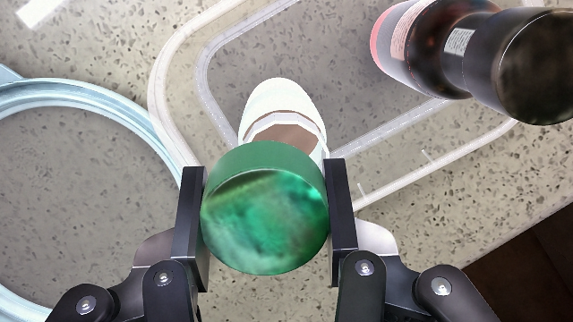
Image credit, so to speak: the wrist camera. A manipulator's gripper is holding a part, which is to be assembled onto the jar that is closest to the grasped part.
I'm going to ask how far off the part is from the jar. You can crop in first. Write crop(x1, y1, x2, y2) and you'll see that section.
crop(160, 82, 400, 322)
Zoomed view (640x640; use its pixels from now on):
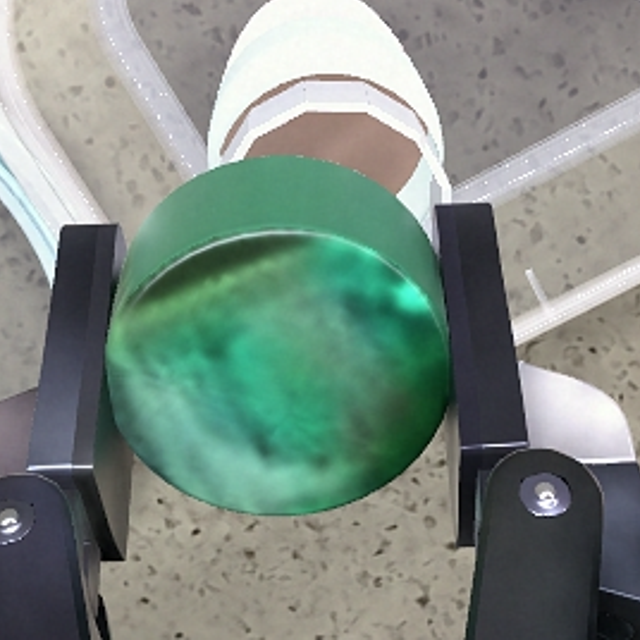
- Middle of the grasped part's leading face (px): (281, 301)
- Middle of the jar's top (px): (333, 216)
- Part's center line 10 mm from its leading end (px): (280, 347)
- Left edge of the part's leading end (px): (117, 306)
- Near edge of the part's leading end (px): (273, 153)
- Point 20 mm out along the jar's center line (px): (338, 263)
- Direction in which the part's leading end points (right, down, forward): [-0.02, -0.48, 0.88]
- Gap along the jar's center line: 2.9 cm
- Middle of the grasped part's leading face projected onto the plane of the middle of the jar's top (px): (283, 227)
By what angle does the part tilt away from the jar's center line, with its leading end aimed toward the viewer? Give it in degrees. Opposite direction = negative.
+11
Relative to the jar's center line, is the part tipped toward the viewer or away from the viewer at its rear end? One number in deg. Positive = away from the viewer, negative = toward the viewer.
+11
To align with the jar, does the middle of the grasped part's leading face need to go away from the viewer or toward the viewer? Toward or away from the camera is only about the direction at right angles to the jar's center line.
Toward
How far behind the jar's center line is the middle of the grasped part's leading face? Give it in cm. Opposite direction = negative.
+0.2
